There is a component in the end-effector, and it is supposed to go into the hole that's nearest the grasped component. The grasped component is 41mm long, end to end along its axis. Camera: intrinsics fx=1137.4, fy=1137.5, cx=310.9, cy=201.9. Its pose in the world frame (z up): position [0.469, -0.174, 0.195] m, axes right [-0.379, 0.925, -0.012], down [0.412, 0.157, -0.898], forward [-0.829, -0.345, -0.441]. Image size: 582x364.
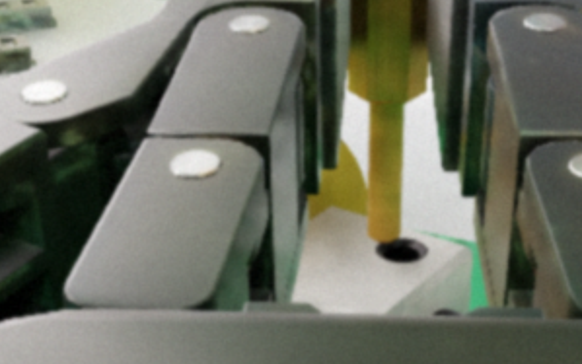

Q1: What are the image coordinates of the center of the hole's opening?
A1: [401, 250]

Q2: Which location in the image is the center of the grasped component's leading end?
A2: [383, 238]

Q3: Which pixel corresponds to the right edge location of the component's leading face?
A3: [400, 238]

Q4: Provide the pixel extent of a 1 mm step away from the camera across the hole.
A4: 3.1

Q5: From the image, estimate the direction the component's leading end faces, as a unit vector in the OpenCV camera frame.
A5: [0.01, 0.91, 0.41]

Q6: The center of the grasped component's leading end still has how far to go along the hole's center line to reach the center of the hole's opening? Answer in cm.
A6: 0.3 cm

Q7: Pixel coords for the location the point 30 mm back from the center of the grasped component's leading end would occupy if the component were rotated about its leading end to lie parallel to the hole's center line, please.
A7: [387, 45]

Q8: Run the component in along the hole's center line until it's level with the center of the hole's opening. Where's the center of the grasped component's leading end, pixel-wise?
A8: [383, 258]

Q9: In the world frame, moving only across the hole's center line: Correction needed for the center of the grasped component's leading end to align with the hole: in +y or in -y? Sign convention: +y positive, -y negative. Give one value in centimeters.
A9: 0.2

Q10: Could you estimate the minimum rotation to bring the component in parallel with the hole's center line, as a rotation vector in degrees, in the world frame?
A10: [0, 2, 0]

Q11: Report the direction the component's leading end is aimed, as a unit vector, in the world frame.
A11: [0.03, 0.00, -1.00]

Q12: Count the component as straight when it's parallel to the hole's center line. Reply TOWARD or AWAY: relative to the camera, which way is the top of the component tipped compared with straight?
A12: AWAY

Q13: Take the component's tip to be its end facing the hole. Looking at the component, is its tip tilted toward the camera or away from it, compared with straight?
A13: toward

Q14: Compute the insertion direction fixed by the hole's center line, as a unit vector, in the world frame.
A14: [0.00, 0.00, -1.00]

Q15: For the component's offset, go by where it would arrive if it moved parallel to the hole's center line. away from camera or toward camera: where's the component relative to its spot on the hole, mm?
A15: toward camera, 3 mm

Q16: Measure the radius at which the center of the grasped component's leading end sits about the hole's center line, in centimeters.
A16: 0.4 cm
